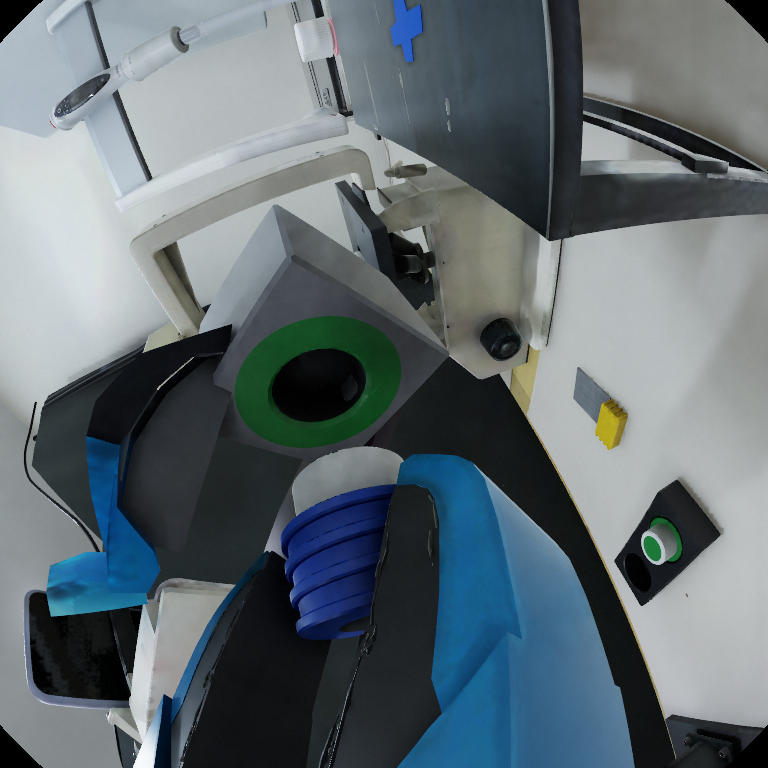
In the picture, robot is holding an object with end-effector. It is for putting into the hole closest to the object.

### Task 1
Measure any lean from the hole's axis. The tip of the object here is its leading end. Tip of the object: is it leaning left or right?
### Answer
Right.

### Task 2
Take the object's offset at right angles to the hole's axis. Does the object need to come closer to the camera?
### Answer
Yes.
